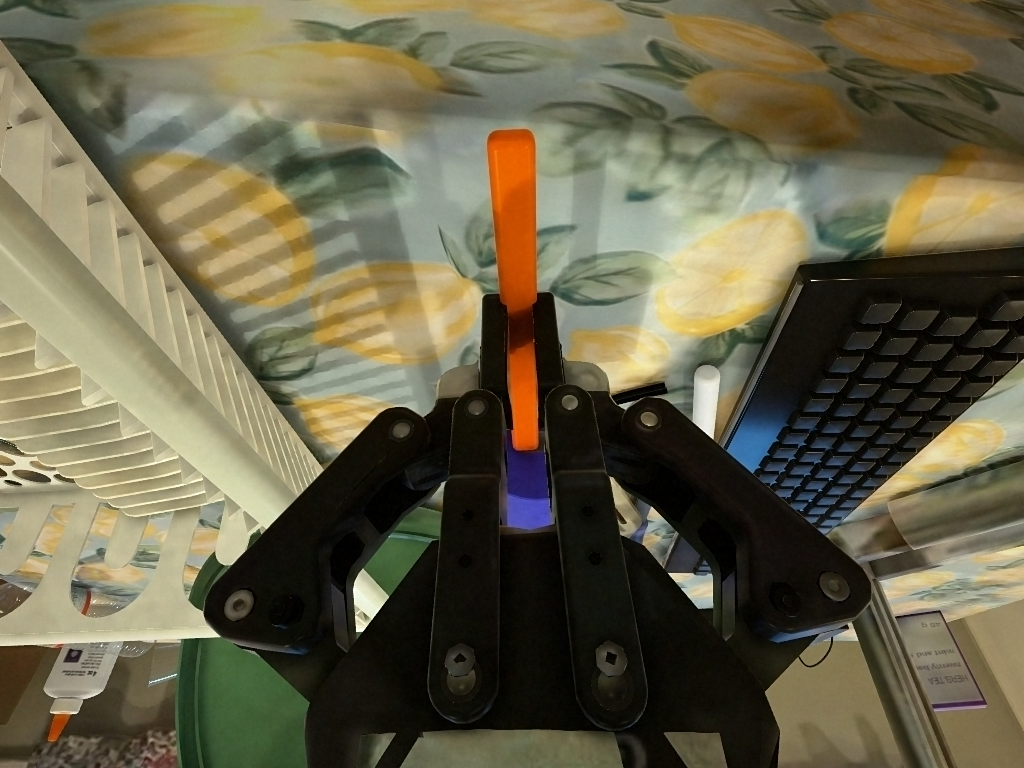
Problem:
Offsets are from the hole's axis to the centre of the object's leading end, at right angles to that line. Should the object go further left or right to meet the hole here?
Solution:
right
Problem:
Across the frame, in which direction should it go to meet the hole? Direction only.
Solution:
right
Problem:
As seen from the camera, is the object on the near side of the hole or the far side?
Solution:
near
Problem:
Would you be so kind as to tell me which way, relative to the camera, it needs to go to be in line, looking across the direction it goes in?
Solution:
Away from the camera
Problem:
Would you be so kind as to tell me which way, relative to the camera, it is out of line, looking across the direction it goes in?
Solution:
Toward the camera
